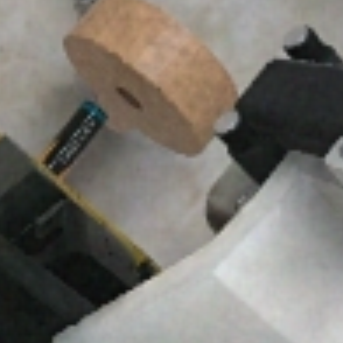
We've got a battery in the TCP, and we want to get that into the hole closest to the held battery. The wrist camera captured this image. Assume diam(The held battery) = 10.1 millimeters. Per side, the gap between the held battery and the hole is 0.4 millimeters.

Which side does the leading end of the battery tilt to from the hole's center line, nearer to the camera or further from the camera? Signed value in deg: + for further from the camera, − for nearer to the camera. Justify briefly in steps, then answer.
If it were straight, the battery would be seen about 78° from end-on
It's seen about 77° from end-on
Its tail end leans 78 - 77 = 1° nearer to the camera, so its leading end points further from the camera
=> +1
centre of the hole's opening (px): (129, 98)
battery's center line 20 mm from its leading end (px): (59, 156)
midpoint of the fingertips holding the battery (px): (33, 184)
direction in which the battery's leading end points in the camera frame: [0.61, -0.79, 0.13]
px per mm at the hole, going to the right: 3.2
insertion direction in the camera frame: [0.65, -0.75, 0.12]
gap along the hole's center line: 7.1 mm
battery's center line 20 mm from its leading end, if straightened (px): (56, 154)
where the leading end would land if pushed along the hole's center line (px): (111, 91)
